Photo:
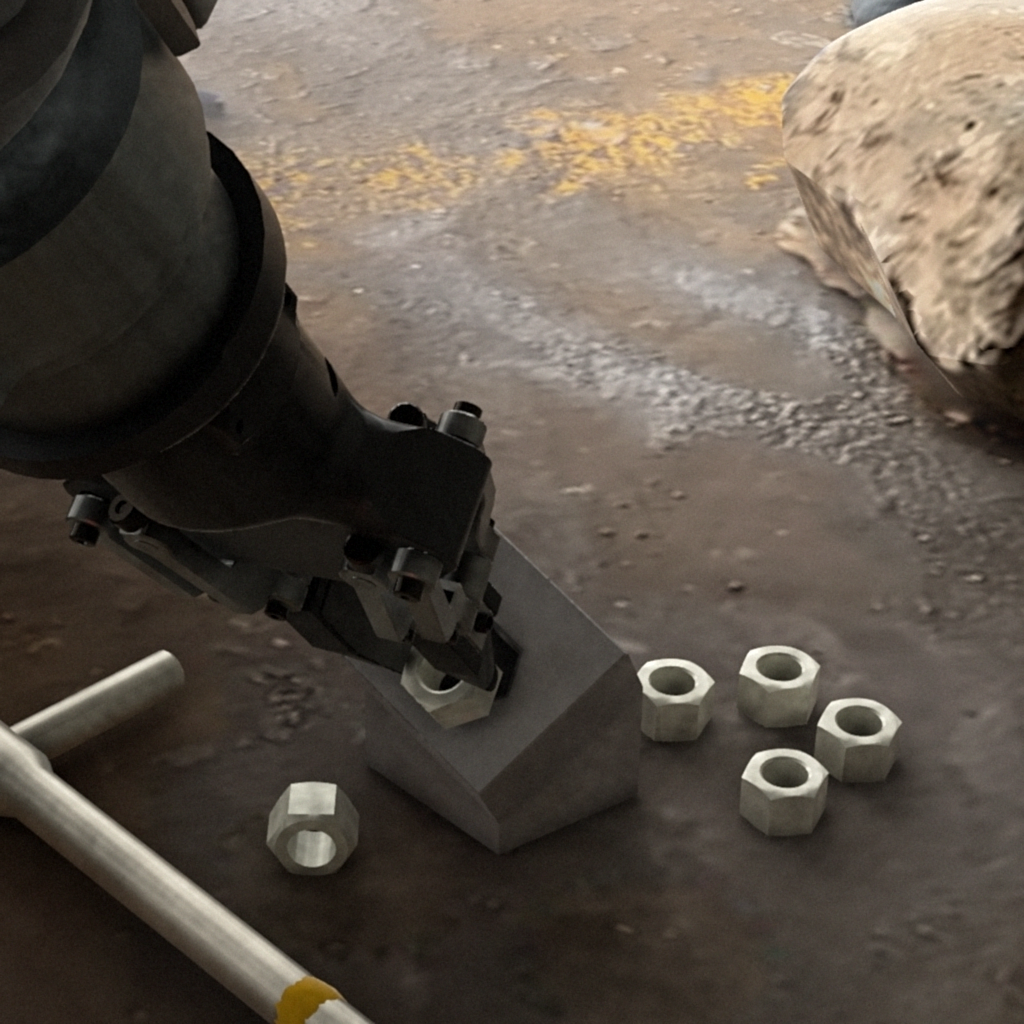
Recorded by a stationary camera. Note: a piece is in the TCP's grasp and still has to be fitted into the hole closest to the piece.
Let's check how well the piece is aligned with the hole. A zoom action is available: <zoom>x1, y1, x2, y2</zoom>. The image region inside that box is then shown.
<zoom>380, 570, 670, 860</zoom>
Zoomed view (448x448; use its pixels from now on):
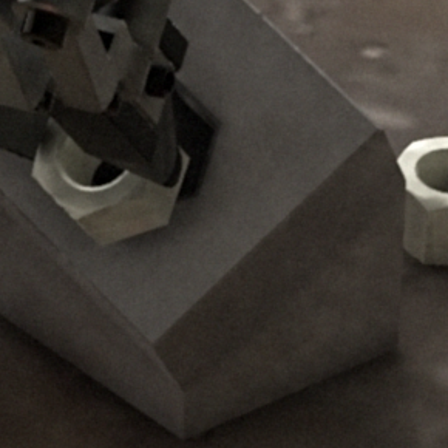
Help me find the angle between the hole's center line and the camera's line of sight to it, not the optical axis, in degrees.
23
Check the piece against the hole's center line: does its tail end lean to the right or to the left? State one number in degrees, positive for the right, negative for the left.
-7
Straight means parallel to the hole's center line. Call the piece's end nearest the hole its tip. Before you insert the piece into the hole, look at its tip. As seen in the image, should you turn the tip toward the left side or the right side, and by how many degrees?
The left side, 7 degrees
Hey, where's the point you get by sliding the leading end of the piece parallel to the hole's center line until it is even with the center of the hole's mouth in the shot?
(133, 194)
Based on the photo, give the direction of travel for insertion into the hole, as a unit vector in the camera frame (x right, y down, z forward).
[0.19, 0.38, 0.90]
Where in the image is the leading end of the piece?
(126, 183)
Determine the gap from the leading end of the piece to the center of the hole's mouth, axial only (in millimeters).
5.5
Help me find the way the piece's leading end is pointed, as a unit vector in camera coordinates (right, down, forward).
[0.31, 0.42, 0.85]
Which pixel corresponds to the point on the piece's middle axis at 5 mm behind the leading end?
(115, 172)
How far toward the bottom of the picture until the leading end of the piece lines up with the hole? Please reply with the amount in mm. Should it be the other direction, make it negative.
-8.4
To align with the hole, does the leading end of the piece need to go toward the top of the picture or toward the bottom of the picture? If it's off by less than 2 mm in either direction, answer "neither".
up
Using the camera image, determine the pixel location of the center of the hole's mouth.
(146, 144)
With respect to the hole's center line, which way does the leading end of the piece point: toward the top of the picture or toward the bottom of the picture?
down
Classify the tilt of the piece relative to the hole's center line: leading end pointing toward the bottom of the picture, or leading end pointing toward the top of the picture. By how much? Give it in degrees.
3 degrees down
